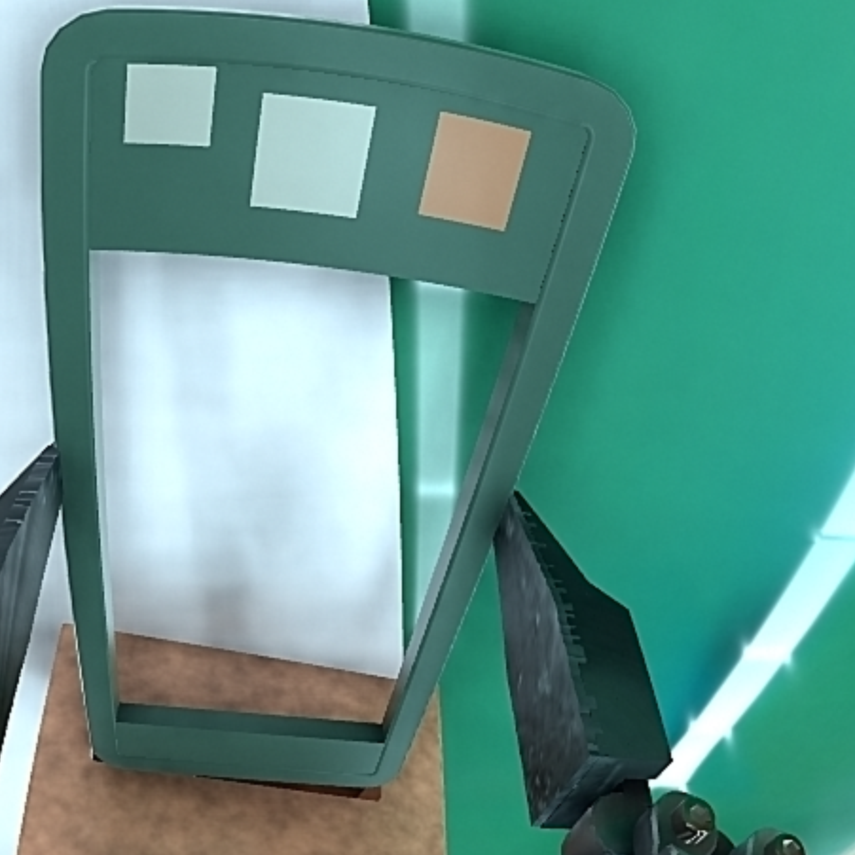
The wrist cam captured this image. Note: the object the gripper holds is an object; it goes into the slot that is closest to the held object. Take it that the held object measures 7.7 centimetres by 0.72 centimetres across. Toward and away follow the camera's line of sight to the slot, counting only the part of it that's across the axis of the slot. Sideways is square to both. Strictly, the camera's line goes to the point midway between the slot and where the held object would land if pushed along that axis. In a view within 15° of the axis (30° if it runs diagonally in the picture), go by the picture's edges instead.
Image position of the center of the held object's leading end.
[245, 769]

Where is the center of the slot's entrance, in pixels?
[240, 766]

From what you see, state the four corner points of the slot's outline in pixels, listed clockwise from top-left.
[94, 727], [381, 770], [381, 801], [88, 760]

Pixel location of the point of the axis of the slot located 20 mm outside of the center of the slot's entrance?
[256, 733]

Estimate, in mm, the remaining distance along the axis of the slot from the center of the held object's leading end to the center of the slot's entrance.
6.7 mm

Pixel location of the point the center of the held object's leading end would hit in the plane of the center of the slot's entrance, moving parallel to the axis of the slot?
[240, 779]

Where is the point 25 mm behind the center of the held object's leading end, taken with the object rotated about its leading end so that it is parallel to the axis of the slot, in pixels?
[267, 726]

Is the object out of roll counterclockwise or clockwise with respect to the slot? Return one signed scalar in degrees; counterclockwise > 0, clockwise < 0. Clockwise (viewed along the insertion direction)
0

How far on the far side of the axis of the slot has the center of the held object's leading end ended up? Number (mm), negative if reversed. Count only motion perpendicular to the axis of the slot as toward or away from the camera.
-3.5

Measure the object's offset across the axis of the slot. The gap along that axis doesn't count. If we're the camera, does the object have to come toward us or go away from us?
away from us

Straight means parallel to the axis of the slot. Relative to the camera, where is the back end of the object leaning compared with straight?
Away from the camera

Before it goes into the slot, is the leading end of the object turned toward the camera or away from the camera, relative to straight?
toward

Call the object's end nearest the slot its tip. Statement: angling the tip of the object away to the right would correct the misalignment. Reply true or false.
false

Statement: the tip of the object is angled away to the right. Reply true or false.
true
